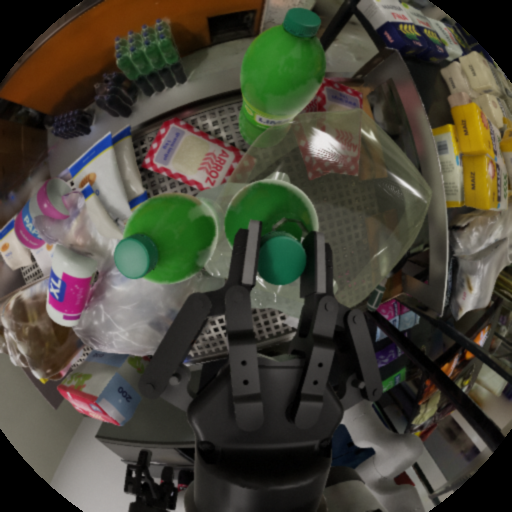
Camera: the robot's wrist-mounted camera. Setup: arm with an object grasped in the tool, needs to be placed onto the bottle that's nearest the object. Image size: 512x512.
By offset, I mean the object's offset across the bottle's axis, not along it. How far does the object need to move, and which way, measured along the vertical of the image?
10.0 mm toward the top

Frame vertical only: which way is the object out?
Toward the bottom

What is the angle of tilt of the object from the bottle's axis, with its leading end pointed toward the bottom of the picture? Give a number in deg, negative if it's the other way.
-2

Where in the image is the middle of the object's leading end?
x=277, y=254

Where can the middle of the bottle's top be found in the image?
x=291, y=238

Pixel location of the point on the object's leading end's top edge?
x=277, y=230

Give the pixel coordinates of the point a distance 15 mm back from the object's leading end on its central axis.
x=281, y=261

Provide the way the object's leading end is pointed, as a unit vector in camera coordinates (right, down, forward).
[-0.07, -0.26, 0.96]

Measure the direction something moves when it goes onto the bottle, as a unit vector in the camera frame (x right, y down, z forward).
[-0.09, -0.23, 0.97]

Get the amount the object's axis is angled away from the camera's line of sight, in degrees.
18 degrees

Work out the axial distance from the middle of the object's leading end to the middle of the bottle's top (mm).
4.9 mm

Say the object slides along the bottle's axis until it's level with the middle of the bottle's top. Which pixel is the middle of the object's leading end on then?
x=275, y=252

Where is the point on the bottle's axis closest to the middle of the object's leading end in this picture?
x=293, y=239

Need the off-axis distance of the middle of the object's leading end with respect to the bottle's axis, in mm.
14.6 mm
